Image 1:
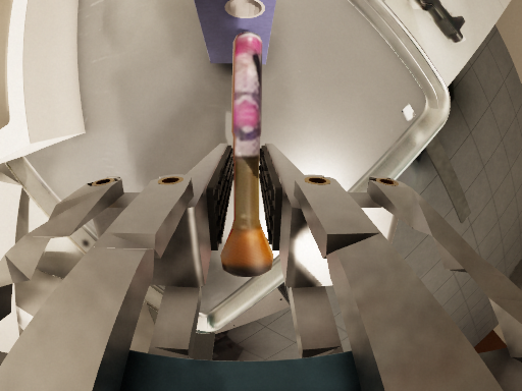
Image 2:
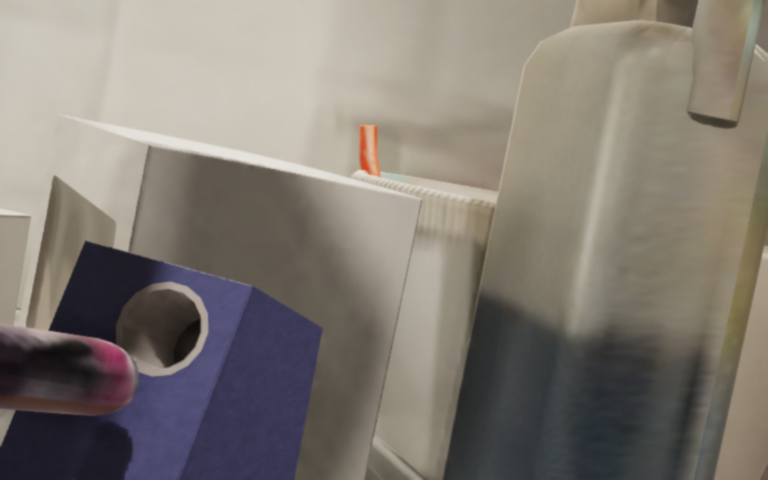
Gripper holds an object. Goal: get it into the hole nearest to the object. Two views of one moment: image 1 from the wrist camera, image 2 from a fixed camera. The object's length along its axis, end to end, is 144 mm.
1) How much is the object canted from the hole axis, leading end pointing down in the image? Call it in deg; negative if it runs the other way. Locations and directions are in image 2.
-10
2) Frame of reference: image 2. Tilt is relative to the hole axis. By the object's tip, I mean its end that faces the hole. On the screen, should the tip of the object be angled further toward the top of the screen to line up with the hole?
No
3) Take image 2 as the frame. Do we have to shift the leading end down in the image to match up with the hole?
no
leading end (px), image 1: [248, 36]
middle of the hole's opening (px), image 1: [244, 8]
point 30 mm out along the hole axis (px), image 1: [241, 49]
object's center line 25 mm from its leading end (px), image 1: [247, 74]
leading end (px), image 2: [111, 378]
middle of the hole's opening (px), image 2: [161, 328]
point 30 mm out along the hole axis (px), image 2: [66, 281]
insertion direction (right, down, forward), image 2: [0.43, 0.33, 0.84]
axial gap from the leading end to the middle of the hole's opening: 11 mm
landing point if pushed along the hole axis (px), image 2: [146, 393]
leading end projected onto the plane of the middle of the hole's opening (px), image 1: [249, 21]
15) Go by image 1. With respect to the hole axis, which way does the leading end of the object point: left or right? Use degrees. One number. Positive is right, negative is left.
-2
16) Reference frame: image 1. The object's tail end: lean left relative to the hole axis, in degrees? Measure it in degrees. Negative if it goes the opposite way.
-2
